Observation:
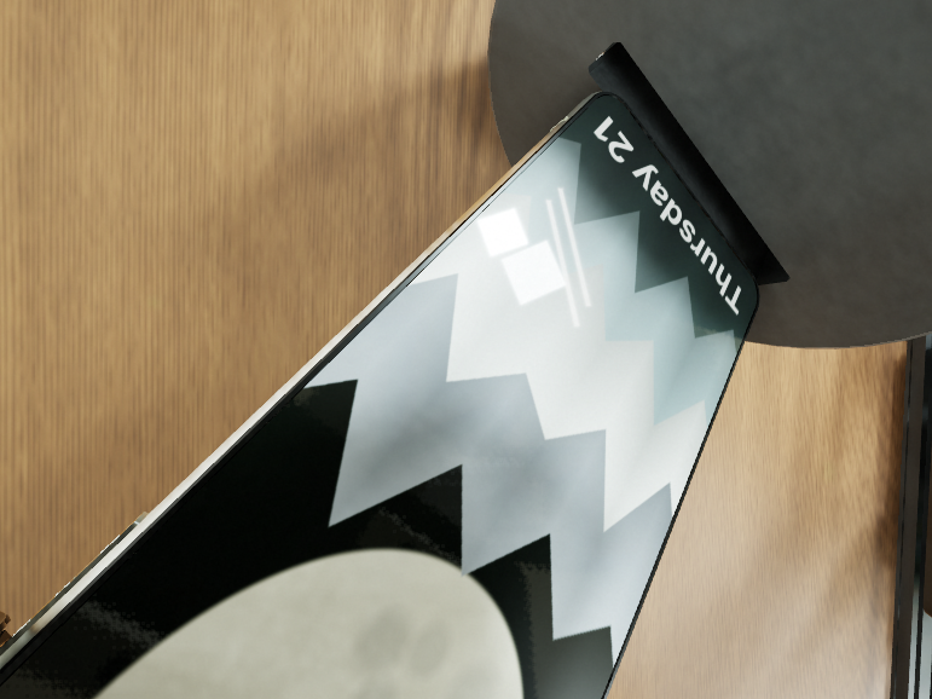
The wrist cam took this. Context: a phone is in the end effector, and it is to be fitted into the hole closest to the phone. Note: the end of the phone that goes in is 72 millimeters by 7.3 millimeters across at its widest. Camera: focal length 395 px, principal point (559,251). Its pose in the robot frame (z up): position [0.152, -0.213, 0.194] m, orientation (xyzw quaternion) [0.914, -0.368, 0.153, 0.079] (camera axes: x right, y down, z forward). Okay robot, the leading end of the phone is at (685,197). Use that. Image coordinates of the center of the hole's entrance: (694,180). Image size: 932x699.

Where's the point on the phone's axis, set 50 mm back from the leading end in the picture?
(589,350)

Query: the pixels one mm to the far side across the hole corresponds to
3.1

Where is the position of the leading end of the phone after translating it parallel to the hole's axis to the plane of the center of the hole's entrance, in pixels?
(688,192)

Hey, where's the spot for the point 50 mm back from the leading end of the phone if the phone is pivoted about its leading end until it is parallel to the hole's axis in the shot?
(590,349)

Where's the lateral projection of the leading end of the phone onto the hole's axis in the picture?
(690,185)

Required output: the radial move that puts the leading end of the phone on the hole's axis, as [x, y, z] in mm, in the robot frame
[1.1, 2.6, 3.3]

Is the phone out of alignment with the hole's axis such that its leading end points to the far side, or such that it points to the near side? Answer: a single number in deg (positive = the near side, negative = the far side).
1

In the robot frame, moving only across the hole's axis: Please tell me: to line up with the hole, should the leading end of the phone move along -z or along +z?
+z

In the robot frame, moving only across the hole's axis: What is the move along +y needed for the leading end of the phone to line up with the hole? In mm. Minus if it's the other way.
2.6

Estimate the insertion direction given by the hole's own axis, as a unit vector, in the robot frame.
[0.95, 0.00, -0.32]

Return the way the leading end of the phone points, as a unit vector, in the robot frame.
[0.95, 0.01, -0.31]

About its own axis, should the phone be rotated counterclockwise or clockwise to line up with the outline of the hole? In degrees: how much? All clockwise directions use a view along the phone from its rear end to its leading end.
counterclockwise, 1°

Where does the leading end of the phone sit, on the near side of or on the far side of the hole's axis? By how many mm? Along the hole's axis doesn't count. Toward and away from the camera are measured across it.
far side, 4.4 mm

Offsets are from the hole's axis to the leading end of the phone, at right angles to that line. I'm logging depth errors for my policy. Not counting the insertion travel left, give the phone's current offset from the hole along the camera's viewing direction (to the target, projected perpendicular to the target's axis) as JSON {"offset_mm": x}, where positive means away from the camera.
{"offset_mm": 4.4}
